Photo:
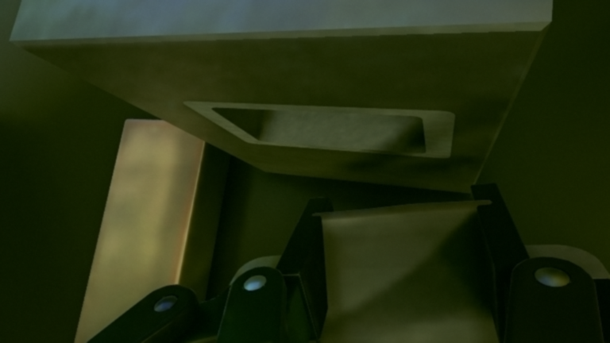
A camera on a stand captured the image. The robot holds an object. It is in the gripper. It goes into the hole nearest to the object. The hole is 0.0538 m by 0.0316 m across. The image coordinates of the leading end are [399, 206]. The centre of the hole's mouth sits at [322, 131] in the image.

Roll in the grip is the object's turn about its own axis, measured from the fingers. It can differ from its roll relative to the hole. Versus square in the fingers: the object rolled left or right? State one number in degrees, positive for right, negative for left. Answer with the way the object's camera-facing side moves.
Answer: 0
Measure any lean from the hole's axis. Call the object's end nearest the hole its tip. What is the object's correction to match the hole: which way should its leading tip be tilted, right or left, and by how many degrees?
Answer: Right, 11 degrees
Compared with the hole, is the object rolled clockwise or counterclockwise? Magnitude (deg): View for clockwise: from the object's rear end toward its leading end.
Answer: 0°
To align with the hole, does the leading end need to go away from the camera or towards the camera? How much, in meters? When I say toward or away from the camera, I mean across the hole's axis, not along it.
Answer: Towards, 0.0137 m
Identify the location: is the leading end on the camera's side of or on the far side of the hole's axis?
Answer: Far side
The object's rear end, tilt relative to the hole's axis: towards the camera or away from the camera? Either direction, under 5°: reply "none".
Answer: none
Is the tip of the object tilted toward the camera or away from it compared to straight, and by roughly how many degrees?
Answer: Toward the camera, 3°
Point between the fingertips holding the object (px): [401, 217]
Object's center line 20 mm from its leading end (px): [405, 276]
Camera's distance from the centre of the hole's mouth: 10.7 cm
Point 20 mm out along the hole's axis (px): [311, 203]
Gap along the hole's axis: 0.0157 m
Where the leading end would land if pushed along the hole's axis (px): [406, 154]
